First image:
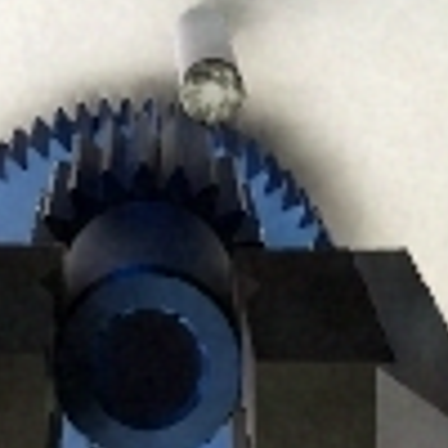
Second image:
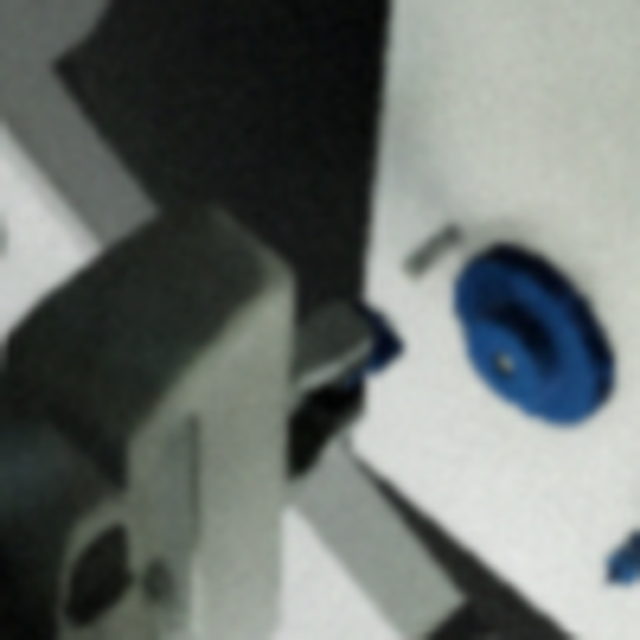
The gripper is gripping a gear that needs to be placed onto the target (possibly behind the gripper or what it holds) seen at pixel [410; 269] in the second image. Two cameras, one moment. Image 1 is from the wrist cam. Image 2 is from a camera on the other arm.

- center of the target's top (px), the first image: x=213, y=92
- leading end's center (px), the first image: x=147, y=225
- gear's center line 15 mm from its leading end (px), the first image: x=147, y=320
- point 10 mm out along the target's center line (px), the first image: x=220, y=127
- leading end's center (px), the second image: x=378, y=330
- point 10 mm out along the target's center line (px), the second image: x=388, y=286
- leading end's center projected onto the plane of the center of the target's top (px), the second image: x=420, y=296
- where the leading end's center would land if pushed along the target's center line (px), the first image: x=145, y=137
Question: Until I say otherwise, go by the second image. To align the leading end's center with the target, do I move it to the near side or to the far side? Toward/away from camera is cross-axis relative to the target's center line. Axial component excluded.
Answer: near side
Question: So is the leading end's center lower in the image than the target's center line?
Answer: yes
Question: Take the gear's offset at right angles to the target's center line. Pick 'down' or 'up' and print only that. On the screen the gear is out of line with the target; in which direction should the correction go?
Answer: up
